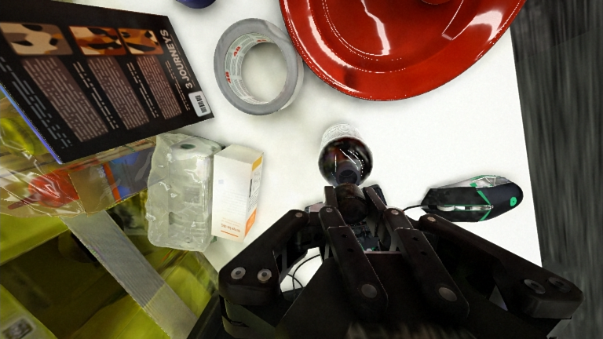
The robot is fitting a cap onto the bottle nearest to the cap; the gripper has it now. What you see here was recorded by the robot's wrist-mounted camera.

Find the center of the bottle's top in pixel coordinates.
[347, 178]

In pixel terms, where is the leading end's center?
[346, 196]

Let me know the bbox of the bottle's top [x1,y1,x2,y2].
[335, 166, 360, 188]

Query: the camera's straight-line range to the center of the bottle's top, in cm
18.6 cm

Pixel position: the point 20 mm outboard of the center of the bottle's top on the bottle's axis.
[349, 188]

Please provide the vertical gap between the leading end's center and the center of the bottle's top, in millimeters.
20.6

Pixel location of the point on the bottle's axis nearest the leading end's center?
[349, 188]

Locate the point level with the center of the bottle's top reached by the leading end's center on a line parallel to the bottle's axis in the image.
[344, 185]

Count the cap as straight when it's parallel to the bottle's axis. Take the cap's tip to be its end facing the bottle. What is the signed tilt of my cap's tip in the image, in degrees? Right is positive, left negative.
-5°

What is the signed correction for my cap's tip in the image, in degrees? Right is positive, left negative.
5°

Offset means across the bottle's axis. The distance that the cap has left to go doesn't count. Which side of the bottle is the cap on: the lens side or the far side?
the far side

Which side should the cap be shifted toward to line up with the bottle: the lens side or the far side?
the lens side

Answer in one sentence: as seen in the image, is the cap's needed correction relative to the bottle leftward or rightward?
Its needed correction is rightward.

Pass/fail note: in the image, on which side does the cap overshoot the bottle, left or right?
Left
